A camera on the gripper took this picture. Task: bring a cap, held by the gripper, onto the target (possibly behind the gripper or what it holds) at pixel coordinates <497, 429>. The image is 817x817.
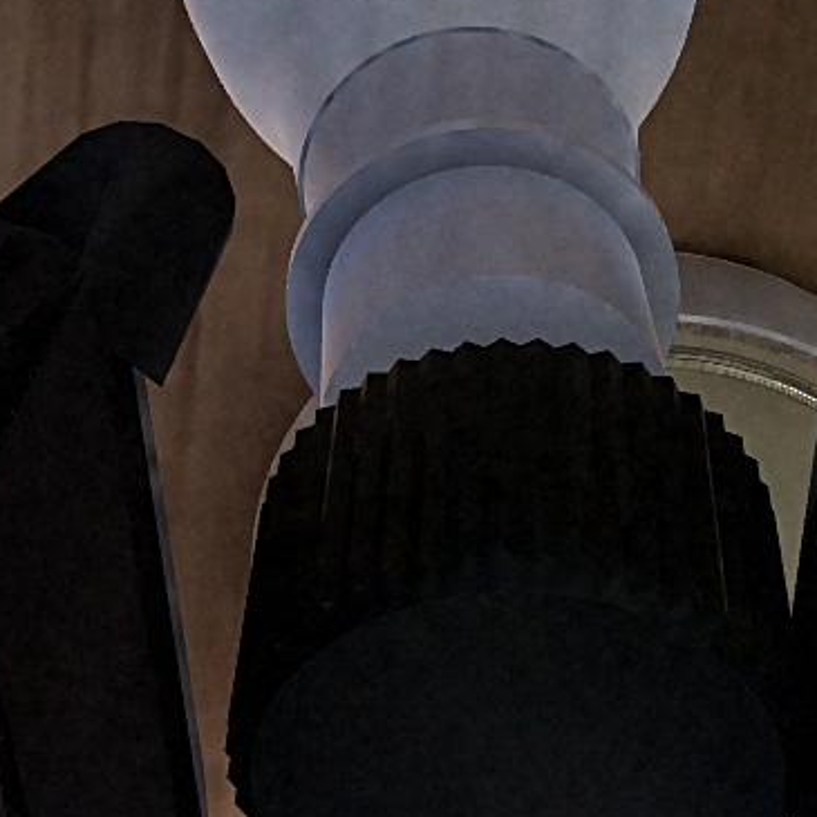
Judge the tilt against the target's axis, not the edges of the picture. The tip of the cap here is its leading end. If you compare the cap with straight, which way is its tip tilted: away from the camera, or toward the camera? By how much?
Toward the camera, 4.4 degrees

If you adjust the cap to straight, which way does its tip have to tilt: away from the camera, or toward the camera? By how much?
Away from the camera, 4.4 degrees

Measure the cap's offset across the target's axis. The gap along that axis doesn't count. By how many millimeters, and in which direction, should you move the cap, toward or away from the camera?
8.0 mm away from the camera

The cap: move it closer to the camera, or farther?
Farther

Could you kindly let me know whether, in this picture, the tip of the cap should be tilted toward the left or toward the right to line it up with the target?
The tip should be tilted toward the left.

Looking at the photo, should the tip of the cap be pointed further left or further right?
It should be pointed further left.
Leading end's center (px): (516, 546)
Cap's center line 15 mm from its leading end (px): (516, 728)
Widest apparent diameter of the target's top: 354 px
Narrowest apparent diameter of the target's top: 296 px
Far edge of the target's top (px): (513, 571)
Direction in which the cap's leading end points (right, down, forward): [0.03, -0.56, 0.83]
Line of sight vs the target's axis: 33.4°

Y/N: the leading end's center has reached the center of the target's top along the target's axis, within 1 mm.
No
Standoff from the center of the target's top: 25.2 mm
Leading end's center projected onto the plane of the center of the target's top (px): (491, 336)
